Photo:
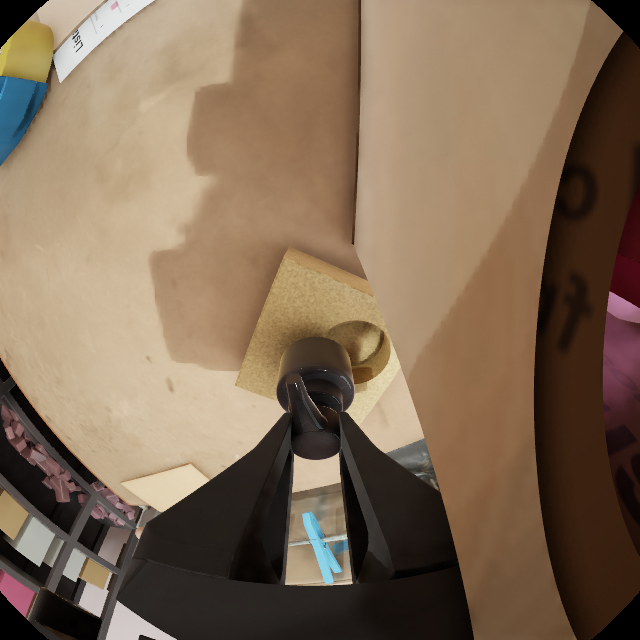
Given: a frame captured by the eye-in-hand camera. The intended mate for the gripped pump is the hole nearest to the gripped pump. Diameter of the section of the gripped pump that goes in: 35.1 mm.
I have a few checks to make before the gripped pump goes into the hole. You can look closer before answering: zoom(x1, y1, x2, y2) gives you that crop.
zoom(140, 250, 430, 540)
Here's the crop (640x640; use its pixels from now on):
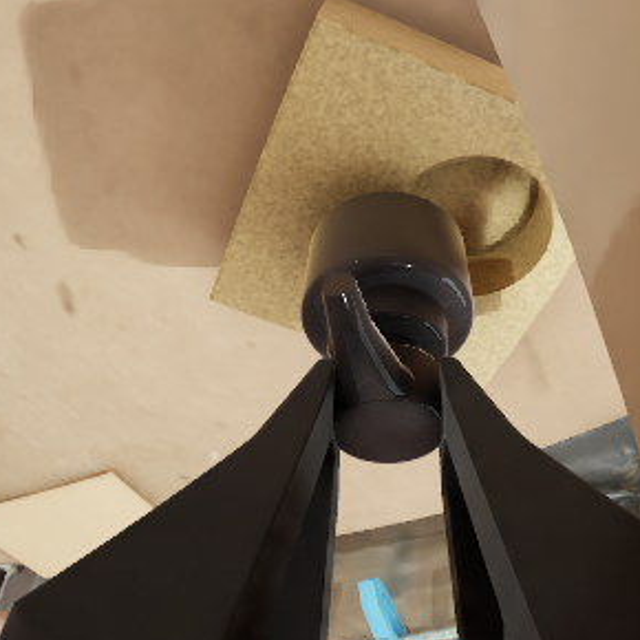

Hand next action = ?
Tilt the gripped pump's rear end 4° nearer to the camera, pivoting on its leading end. Move the gripped pump 19.9 mm to the right. Then slide it straight in.

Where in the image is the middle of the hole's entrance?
(471, 230)

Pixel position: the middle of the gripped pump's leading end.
(387, 256)

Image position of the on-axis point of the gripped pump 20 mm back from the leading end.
(387, 317)

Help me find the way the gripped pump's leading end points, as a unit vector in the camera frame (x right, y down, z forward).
[-0.02, -0.49, 0.87]

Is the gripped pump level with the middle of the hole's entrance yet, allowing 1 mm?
No

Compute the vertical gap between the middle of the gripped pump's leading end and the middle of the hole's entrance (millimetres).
6.4

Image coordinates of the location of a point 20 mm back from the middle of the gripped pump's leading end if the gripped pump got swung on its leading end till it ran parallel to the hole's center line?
(385, 312)

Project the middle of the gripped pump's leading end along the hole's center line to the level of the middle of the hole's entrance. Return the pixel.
(387, 241)
